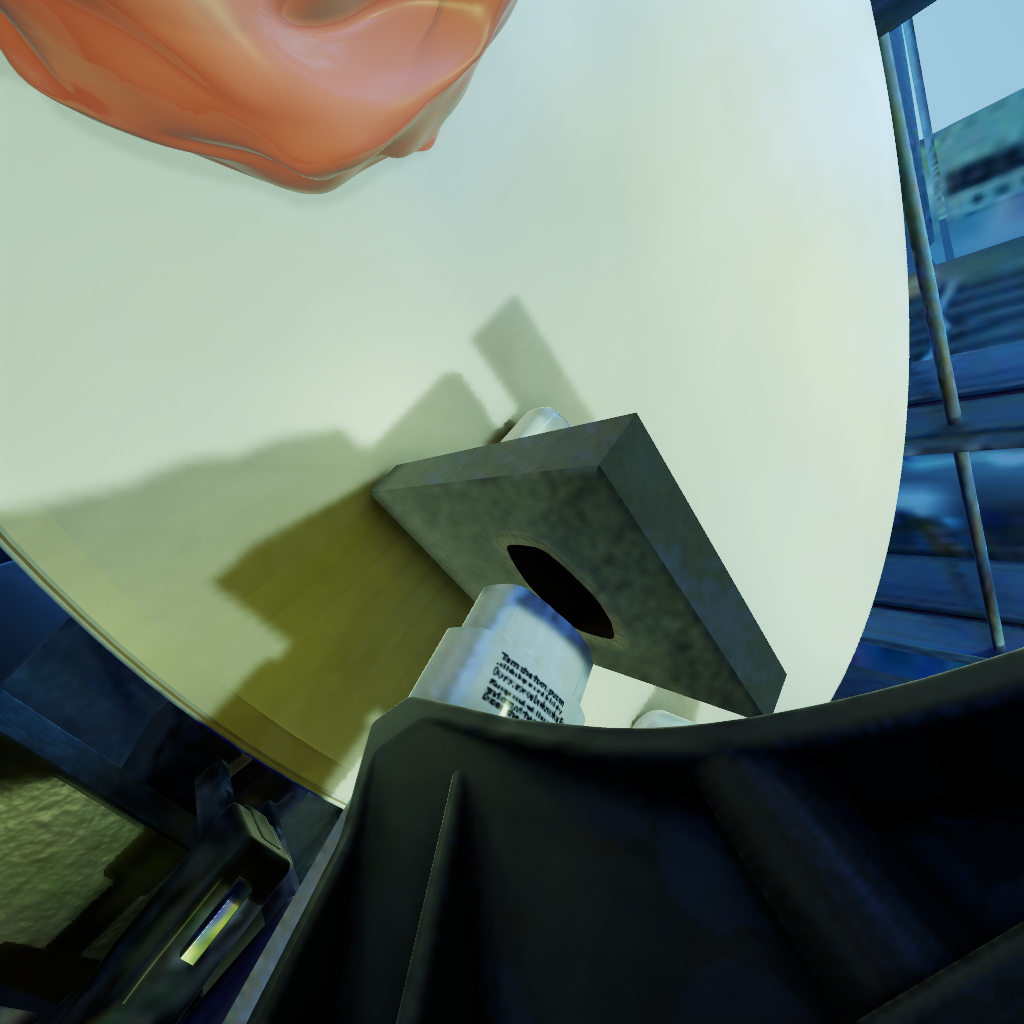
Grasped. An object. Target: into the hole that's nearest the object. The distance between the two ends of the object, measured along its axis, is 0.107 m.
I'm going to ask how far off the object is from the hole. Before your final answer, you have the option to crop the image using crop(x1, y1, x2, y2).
crop(460, 510, 700, 750)
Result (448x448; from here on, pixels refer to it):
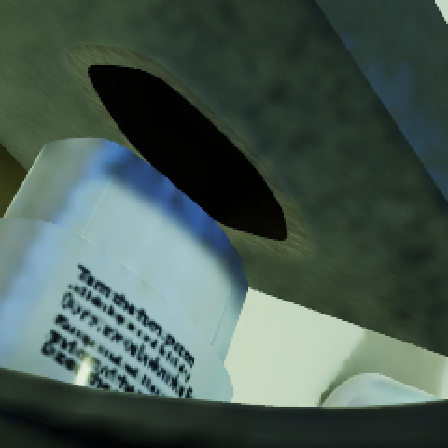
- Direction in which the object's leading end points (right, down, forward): [0.40, -0.70, 0.59]
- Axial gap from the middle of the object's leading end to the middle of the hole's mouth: 12 mm
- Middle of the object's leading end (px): (148, 221)
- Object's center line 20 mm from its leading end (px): (94, 343)
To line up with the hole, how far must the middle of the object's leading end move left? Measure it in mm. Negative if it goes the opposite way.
0
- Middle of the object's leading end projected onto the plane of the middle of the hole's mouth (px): (190, 156)
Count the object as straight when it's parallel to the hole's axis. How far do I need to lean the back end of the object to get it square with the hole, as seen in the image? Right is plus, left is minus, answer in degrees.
-8.8°
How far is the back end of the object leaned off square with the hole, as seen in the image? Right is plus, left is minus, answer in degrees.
8.8°
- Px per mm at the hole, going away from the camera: 2.3
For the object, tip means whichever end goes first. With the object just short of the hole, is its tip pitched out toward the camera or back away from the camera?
Back away from the camera
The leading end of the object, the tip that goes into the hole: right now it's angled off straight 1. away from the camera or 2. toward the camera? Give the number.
1
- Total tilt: 12.9 degrees
